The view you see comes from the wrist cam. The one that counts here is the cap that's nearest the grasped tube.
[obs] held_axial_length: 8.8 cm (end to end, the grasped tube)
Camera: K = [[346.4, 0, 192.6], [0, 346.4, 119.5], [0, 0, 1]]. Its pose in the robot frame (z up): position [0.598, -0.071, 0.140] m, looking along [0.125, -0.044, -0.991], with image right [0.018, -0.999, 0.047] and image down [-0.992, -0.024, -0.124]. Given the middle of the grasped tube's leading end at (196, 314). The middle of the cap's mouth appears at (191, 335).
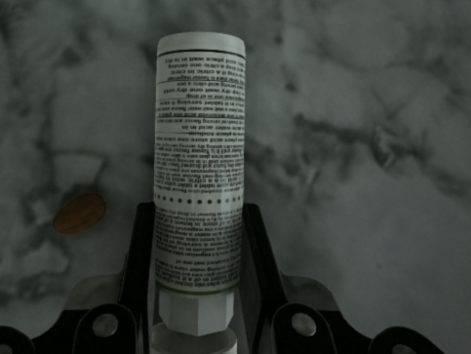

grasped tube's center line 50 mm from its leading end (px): (199, 158)
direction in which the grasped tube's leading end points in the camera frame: [-0.02, 1.00, -0.03]
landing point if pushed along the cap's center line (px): (195, 335)
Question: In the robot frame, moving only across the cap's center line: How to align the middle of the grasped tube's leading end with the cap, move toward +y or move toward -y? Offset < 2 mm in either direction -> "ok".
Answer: ok
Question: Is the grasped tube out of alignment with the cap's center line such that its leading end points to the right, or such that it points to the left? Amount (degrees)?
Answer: 0°
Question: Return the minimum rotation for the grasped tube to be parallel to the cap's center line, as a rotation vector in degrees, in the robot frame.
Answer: [0, 7, 0]
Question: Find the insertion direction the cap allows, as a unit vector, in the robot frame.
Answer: [-1.00, 0.00, 0.04]
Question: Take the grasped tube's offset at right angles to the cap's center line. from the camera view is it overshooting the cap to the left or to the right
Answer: to the right
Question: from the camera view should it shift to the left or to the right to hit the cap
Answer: to the left
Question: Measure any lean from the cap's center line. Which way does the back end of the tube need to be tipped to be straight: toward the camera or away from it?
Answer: The back end needs to be tipped away from the camera.
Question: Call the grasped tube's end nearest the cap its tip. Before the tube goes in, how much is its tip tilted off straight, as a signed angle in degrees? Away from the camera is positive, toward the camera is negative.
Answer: +7°
